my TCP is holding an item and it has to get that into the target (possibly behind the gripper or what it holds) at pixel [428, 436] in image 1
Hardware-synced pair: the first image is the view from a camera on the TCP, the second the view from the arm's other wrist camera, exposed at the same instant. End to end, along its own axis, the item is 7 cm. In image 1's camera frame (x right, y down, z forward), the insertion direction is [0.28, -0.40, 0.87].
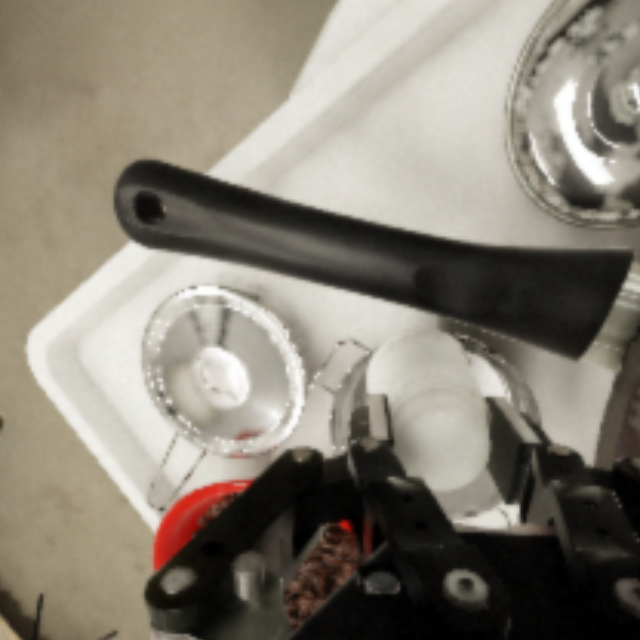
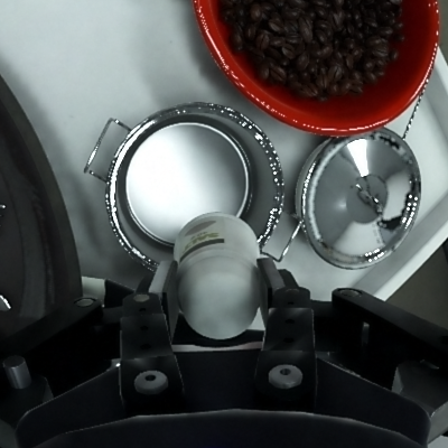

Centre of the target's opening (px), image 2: x=199, y=195
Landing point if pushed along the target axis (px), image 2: x=213, y=249
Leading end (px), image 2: x=216, y=252
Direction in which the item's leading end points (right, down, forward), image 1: [0.07, -0.43, 0.90]
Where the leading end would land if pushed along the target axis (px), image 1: x=419, y=373
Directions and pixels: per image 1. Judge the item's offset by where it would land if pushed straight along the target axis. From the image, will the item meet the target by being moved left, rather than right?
No
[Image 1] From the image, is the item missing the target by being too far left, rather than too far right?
Yes
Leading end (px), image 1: x=418, y=378
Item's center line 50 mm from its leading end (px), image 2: x=219, y=290
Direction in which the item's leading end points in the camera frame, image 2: [-0.08, -0.09, 0.99]
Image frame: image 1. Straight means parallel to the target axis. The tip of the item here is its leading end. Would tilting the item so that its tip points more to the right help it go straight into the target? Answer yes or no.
yes
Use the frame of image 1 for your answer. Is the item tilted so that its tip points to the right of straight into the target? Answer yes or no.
no
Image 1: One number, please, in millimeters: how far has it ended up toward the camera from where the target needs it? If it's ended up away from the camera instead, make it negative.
+30.1 mm
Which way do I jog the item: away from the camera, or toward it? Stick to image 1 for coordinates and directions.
away
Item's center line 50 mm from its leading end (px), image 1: x=435, y=429
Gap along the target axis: 6.6 mm
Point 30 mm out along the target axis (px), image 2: x=211, y=207
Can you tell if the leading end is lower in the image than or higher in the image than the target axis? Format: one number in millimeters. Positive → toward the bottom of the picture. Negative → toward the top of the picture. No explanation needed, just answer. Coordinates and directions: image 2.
+30.9
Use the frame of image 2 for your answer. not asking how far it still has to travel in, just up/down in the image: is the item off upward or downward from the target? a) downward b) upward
a
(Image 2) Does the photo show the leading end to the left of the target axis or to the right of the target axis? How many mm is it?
Right, 7.7 mm
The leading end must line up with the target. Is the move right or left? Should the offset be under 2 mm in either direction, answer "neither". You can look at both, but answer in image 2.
Left
